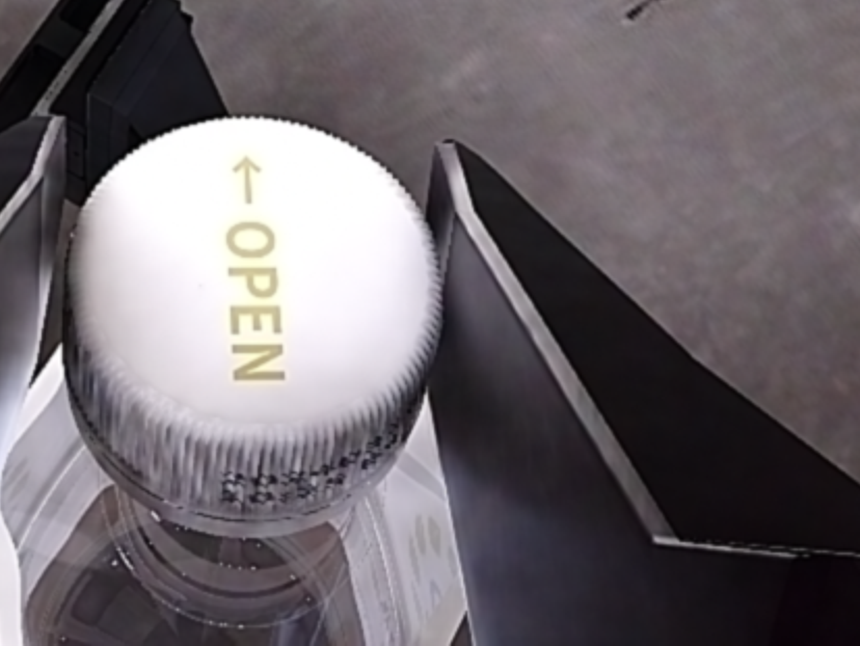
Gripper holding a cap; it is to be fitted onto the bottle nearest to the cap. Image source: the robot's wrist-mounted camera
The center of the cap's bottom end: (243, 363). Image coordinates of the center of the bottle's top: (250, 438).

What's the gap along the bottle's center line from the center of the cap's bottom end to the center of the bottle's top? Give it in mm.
Can't tell exactly when looking along the axis: probably 16 to 35 mm. A side view would help.
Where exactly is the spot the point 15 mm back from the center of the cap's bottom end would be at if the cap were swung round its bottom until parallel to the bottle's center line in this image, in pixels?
(253, 307)
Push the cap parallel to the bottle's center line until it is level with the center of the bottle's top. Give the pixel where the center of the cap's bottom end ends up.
(225, 453)
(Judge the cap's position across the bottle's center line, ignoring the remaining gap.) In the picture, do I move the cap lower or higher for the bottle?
Move it higher in the picture.
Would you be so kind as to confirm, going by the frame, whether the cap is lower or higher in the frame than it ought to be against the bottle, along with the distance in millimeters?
Lower, 1.5 mm
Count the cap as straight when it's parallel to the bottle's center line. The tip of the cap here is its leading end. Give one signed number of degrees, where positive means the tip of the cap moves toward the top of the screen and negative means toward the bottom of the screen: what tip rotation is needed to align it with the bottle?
14
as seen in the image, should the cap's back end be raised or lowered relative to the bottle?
it should be lowered.
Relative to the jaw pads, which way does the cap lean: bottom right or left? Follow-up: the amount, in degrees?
0 degrees
